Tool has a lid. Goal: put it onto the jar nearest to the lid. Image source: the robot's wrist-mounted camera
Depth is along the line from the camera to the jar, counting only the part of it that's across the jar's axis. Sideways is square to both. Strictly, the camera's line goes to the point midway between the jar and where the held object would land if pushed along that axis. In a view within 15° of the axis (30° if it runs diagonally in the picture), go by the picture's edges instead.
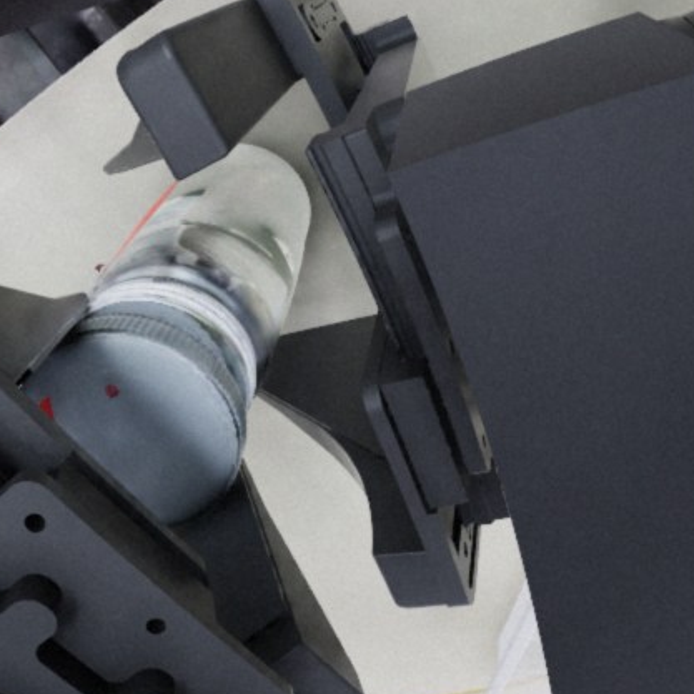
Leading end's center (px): (135, 416)
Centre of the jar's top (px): (153, 382)
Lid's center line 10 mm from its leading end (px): (123, 439)
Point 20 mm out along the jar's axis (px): (125, 436)
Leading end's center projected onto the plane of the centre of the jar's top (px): (144, 399)
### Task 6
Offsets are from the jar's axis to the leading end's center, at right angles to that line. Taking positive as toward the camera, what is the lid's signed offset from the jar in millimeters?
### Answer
-6.2 mm
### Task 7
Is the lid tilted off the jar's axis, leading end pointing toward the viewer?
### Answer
No
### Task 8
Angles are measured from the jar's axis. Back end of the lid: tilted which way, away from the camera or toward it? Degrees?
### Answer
Toward the camera, 10°
